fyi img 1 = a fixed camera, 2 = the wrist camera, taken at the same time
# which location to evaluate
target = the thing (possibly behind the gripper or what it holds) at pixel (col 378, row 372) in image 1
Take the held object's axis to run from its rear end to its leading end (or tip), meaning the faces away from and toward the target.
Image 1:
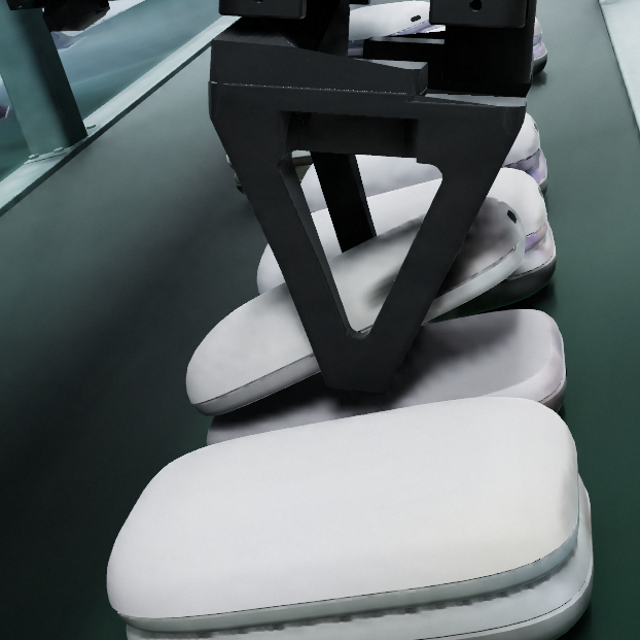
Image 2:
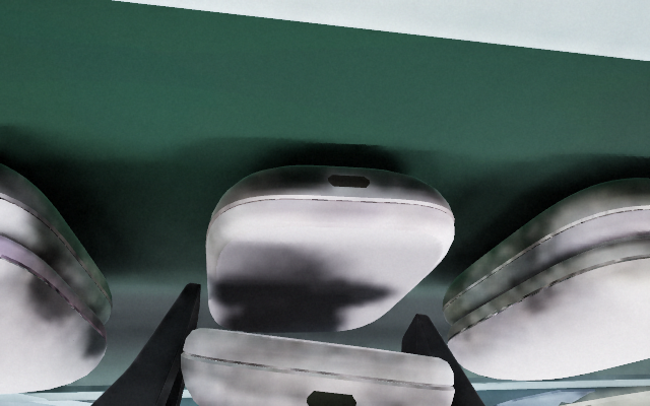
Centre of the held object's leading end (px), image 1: (365, 327)
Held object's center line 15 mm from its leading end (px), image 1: (338, 278)
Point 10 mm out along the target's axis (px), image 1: (368, 339)
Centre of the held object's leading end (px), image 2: (304, 340)
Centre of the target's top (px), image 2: (312, 294)
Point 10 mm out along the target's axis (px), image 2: (314, 331)
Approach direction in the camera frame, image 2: [-0.05, -0.89, 0.45]
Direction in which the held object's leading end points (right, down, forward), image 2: [0.12, -0.96, 0.25]
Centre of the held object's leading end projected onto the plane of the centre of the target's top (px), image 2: (303, 295)
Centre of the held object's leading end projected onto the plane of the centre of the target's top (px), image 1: (377, 368)

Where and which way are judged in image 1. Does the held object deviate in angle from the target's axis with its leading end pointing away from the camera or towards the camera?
Towards

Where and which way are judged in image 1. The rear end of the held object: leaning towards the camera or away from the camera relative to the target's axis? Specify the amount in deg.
Away, 10.2°

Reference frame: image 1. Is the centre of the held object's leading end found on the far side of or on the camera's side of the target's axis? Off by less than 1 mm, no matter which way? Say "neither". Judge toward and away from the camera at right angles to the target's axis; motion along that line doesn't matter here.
Far side

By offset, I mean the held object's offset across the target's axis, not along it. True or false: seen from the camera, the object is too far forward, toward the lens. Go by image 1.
False

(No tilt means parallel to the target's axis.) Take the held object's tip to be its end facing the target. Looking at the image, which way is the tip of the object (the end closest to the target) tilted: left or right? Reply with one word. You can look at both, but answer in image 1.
right
